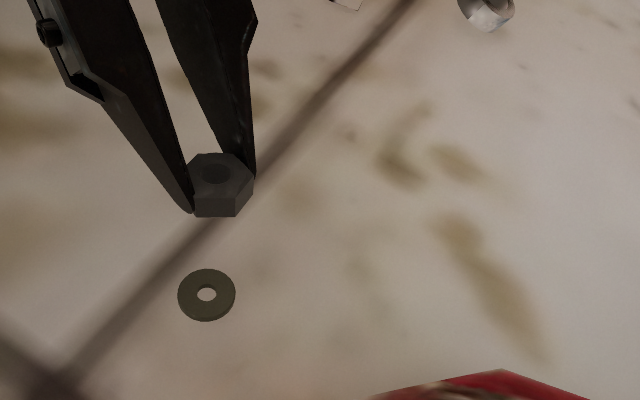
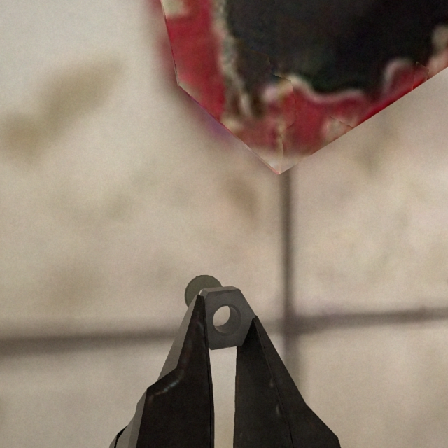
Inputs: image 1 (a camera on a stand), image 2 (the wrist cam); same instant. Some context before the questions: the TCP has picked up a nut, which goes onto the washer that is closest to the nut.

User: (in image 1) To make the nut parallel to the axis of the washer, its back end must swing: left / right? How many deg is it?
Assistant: right, 3°

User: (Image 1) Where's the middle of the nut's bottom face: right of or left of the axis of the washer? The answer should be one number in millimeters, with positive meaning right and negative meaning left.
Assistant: 1.7

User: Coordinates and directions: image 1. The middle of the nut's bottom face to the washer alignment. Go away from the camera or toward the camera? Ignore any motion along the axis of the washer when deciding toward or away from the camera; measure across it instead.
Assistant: toward

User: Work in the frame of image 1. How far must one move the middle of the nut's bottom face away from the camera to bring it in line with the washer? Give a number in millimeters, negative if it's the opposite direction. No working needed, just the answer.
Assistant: -7.0

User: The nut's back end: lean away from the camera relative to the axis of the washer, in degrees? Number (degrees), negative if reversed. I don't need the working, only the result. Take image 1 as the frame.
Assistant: 6

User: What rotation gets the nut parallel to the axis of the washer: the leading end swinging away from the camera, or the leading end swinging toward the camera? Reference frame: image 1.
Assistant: away
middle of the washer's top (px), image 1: (206, 292)
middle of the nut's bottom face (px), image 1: (216, 196)
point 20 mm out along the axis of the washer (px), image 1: (207, 252)
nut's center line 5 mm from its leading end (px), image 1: (216, 181)
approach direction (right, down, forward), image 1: [-0.18, 0.63, 0.76]
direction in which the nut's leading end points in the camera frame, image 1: [-0.12, 0.70, 0.70]
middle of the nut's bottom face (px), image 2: (217, 313)
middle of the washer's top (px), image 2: (205, 295)
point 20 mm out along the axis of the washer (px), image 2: (223, 299)
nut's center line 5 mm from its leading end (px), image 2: (223, 317)
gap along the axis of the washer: 33.5 mm
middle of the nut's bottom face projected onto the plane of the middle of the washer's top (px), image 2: (188, 302)
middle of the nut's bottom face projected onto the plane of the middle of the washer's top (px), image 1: (213, 270)
